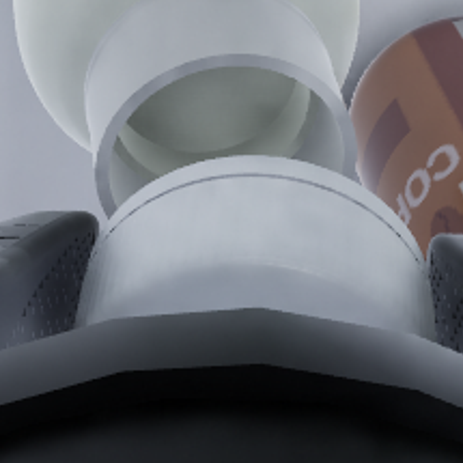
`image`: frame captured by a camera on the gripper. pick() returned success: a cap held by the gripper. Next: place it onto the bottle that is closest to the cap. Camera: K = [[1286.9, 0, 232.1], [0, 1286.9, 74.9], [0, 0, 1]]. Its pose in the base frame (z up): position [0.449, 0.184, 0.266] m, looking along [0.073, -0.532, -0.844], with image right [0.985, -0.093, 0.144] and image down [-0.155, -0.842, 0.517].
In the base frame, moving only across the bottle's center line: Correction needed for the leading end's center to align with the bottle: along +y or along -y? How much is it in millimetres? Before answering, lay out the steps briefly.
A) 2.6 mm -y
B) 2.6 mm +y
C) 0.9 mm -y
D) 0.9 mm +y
Move right ≈ 0.4 mm, along [1.00, 0.10, 0.00]
Move farther from the camera ≈ -2.6 mm, along [0.10, -1.00, 0.00]
y: 0.4 × 0.1 + -2.6 × -1.0 = 2.6 mm
So: B
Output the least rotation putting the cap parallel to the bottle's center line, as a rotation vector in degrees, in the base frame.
[5, 11, 0]
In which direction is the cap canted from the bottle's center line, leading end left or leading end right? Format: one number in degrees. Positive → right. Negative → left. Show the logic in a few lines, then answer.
Leading end at x=257, y=304
10 mm back along its center line: x=253, y=363
If it were straight, that would be at x=272, y=367
The difference has a component of 17.3 px left
At about 9.5 px/mm, that's 17.3 / 9.5 = 1.8 mm
Its back end leans asin(1.8 / 10) = 10° that way, so its leading end points right
So: 10
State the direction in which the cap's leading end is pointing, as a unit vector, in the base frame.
[0.19, -0.09, -0.98]
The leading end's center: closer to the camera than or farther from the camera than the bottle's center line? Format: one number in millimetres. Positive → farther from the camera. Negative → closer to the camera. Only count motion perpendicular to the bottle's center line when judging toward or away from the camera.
2.6
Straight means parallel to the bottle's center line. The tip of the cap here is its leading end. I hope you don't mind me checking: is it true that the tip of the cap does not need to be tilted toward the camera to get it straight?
No
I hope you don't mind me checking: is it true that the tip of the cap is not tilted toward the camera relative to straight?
Yes
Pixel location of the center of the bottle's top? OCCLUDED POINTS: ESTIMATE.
x=227, y=167
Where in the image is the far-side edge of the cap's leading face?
x=285, y=434
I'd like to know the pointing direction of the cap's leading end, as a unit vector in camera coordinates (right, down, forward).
[0.06, -0.46, 0.89]
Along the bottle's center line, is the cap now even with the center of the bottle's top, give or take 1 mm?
no
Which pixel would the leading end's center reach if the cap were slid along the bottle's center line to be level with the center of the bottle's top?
x=228, y=185
